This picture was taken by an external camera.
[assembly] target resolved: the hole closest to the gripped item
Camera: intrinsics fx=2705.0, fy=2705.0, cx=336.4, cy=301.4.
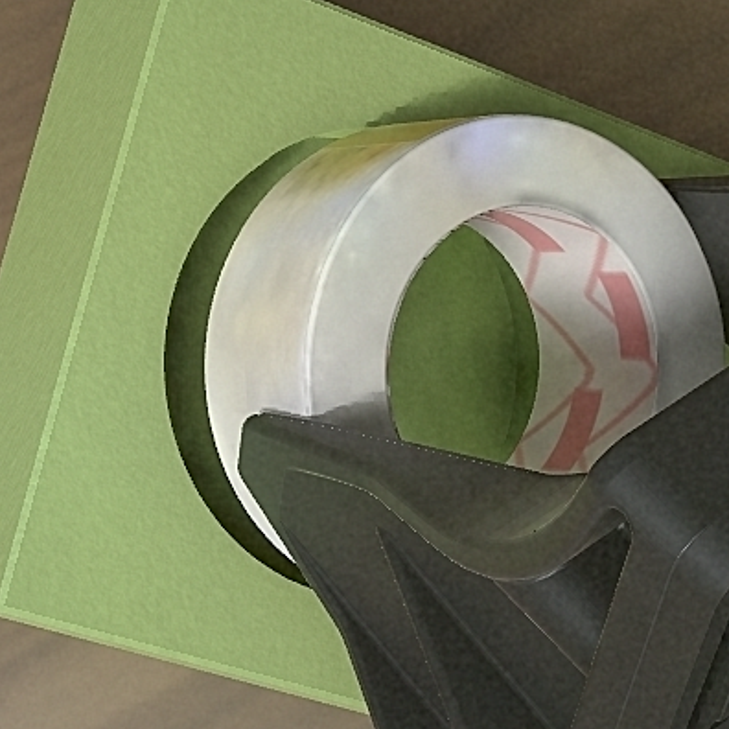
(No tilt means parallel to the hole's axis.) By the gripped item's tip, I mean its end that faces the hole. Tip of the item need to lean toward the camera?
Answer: No
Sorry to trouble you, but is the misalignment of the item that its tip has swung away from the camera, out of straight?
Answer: No
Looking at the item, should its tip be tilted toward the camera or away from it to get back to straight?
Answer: away
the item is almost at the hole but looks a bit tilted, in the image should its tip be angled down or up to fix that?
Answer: its tip should be angled down.
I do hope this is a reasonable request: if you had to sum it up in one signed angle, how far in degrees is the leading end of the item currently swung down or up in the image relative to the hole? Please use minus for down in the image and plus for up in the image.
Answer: +2°
